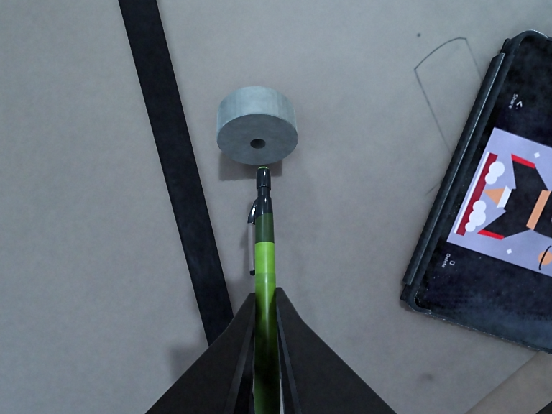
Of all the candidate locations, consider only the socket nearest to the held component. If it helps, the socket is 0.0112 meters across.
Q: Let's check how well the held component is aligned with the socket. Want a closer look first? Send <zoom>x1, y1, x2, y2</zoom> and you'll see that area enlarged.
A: <zoom>200, 120, 310, 230</zoom>
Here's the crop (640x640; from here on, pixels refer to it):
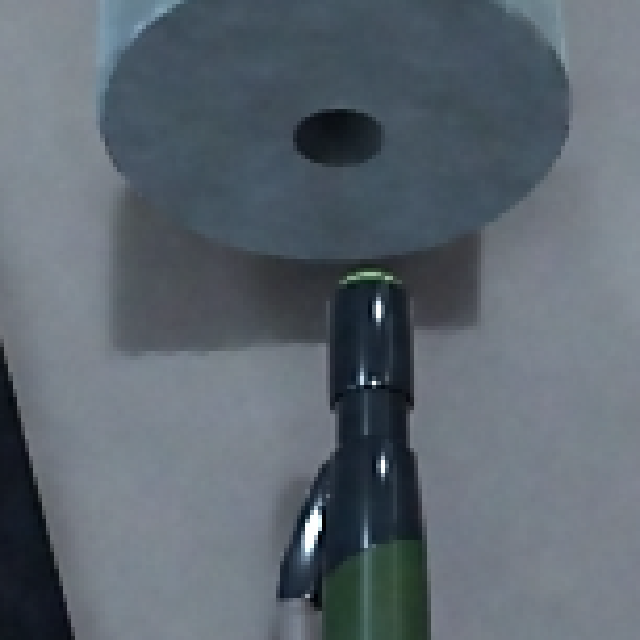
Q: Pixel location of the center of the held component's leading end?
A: (370, 287)
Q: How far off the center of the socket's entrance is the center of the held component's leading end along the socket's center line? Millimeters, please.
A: 19.4 mm
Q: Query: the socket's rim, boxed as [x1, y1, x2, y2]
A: [293, 108, 385, 166]
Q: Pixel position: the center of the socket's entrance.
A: (339, 138)
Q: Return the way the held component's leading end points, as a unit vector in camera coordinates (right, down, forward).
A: [-0.04, -0.91, 0.41]
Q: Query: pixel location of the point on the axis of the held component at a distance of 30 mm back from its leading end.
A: (374, 521)
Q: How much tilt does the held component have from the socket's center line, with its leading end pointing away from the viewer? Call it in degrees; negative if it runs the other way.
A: 4
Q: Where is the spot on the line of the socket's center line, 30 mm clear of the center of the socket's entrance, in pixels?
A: (350, 360)
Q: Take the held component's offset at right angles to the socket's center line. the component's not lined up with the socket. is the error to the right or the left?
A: to the right
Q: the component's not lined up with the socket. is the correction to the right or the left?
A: to the left
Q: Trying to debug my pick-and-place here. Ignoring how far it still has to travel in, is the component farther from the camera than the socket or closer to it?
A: Farther
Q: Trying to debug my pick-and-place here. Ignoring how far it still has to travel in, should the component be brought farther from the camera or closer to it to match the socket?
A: Closer
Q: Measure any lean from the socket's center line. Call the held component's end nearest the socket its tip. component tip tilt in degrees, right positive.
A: 2
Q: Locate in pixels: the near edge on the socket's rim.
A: (337, 108)
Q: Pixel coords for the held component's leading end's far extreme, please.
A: (370, 306)
